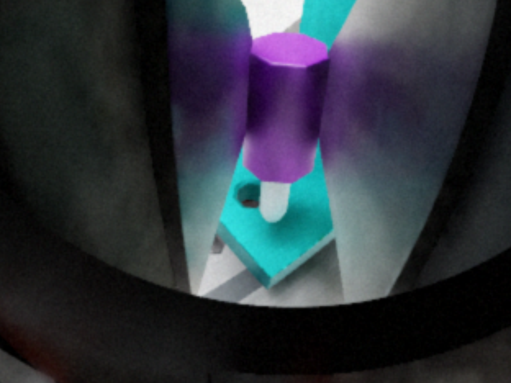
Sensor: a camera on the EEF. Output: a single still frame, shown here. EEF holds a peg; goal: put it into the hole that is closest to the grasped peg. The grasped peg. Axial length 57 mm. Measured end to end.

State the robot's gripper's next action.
Tilt the peg's rear end 3° right and 13° towards the camera, pivoting on its lower end. Move the peg 7 mm left and 9 mm away from the camera. Then slide it straight in.
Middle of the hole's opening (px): x=251, y=193
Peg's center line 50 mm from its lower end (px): x=286, y=73
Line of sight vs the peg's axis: 40°
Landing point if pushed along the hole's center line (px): x=271, y=220
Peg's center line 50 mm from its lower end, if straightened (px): x=294, y=106
